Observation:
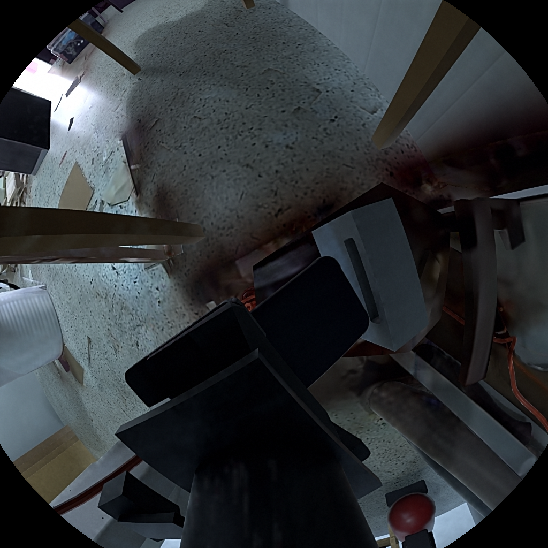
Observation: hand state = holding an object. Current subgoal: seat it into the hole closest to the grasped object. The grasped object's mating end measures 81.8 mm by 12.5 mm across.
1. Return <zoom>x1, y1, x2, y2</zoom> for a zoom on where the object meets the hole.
<zoom>220, 190, 420, 390</zoom>
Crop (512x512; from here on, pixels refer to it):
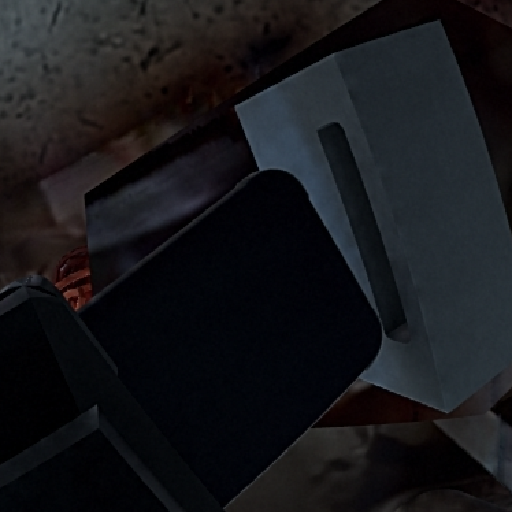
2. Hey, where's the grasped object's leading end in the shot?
(336, 253)
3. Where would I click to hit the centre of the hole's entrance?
(367, 237)
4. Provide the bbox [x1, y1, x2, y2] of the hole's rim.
[314, 119, 413, 345]
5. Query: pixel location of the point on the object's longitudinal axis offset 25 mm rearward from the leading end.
(289, 298)
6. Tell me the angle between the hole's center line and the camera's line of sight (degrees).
58
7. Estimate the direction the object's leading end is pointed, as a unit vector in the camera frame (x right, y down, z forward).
[0.77, -0.56, 0.30]
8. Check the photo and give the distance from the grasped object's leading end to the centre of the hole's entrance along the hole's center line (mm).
14.6
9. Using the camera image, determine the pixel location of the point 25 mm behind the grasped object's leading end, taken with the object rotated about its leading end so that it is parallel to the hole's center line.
(278, 283)
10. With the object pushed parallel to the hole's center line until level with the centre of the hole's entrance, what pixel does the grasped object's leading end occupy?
(367, 237)
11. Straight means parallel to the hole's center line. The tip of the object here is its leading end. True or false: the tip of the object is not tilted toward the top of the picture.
False
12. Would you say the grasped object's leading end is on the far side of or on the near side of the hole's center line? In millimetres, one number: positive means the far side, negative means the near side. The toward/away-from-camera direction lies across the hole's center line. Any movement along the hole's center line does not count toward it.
0.3
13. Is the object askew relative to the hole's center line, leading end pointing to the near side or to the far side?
Far side
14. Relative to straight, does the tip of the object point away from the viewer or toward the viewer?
away
